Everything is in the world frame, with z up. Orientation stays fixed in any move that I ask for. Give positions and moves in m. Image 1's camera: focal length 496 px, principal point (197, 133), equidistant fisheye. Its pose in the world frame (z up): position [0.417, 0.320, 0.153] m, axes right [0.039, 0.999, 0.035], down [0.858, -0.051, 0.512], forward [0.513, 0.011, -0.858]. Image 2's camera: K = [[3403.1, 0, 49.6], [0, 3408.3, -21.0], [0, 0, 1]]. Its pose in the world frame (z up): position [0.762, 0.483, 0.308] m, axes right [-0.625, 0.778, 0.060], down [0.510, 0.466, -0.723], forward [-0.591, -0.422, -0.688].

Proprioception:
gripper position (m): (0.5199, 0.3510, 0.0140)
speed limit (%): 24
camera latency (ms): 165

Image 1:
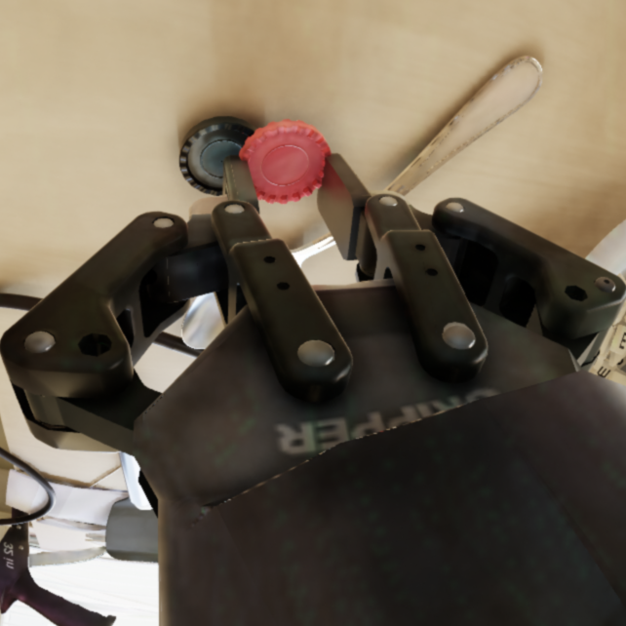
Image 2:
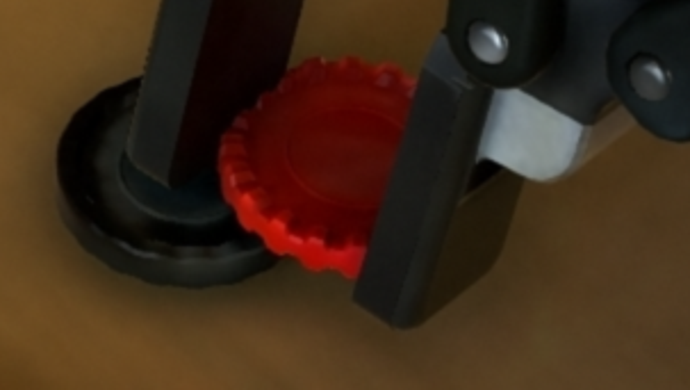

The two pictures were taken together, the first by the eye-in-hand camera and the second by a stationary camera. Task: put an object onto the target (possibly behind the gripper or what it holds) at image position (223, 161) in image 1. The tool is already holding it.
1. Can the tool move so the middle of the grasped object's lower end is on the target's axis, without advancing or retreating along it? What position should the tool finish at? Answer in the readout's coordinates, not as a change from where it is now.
(0.5248, 0.3309, 0.0140)
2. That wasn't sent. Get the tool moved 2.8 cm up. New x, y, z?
(0.5199, 0.3510, 0.0420)
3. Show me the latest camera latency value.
165 ms
